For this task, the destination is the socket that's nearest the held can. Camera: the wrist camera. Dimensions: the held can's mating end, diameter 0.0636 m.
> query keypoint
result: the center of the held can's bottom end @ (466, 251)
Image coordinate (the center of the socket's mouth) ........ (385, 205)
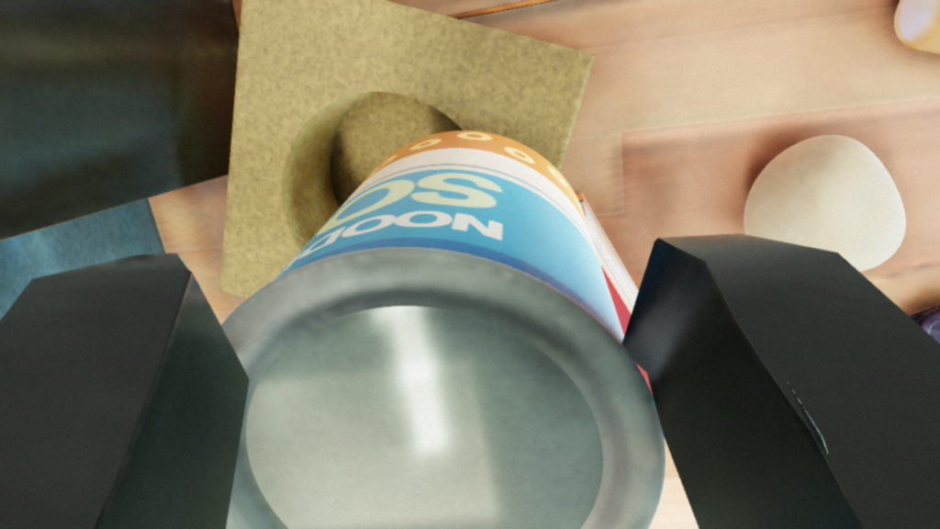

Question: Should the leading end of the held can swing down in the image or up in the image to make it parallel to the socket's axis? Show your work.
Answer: Leading end at (466, 251)
50 mm back along its center line: (445, 353)
If it were straight, that would be at (425, 340)
The difference has a component of 11.9 px down in the image
At about 4.79 px/mm, that's 11.9 / 4.79 = 2.5 mm
Its rear end leans asin(2.5 / 50) = 3° that way, so its leading end points up in the image
Final answer: down
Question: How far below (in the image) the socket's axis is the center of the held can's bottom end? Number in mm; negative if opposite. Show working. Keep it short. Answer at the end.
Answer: Leading end at (466, 251), socket at (385, 205)
Gap along the axis ≈ 20.2 mm
Pushed straight in, it lands at (477, 229)
Its miss has a component of 20.4 px down in the image
Scale that way ≈ 3.24 px/mm
Offset = 20.4 / 3.24 = 6.3 mm
Final answer: 6.3
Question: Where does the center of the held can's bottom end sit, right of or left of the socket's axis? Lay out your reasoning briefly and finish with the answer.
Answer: Leading end at (466, 251), socket at (385, 205)
Gap along the axis ≈ 20.2 mm
Pushed straight in, it lands at (477, 229)
Its miss has a component of 91.7 px right
Scale that way ≈ 3.29 px/mm
Offset = 91.7 / 3.29 = 27.9 mm
Final answer: right
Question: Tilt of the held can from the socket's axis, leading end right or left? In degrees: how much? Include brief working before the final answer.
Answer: Leading end at (466, 251)
50 mm back along its center line: (445, 353)
If it were straight, that would be at (425, 340)
The difference has a component of 19.6 px right
At about 5.31 px/mm, that's 19.6 / 5.31 = 3.7 mm
Its rear end leans asin(3.7 / 50) = 4° that way, so its leading end points left
Final answer: left, 4 degrees
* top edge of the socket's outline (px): (379, 91)
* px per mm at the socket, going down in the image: 3.2
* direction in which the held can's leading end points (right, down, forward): [0.08, -0.40, 0.91]
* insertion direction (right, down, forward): [0.15, -0.35, 0.93]
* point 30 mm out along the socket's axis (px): (351, 235)
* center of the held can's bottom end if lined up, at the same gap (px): (363, 224)
